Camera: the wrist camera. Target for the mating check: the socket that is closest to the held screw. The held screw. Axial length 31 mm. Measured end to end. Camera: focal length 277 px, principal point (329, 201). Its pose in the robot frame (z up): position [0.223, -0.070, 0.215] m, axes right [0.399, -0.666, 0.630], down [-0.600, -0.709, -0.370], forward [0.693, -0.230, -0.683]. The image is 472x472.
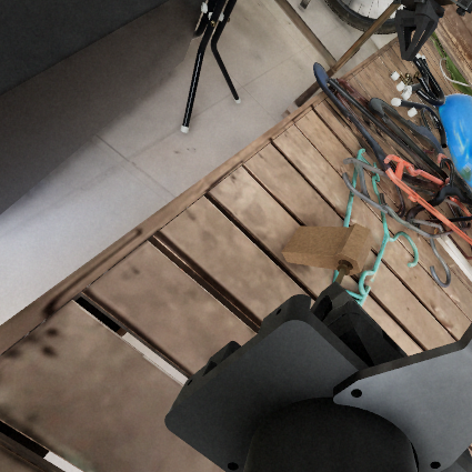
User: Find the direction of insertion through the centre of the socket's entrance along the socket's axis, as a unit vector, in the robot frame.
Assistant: [1.00, 0.00, 0.00]
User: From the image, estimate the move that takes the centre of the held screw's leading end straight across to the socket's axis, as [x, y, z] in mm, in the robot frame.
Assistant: [0.0, -1.3, -2.8]
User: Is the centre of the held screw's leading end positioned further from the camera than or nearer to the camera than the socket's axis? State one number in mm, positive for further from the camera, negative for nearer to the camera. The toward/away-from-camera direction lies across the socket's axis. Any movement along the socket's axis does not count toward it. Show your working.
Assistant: Leading end at (344, 267), socket at (345, 264)
Gap along the axis ≈ 4.6 mm
Pushed straight in, it lands at (346, 263)
Its miss has a component of 2.3 px nearer to the camera
Scale that way ≈ 0.74 px/mm
Offset = 2.3 / 0.74 = 3.1 mm
Answer: -3.1
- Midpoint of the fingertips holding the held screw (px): (333, 290)
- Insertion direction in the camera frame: [0.40, -0.60, 0.69]
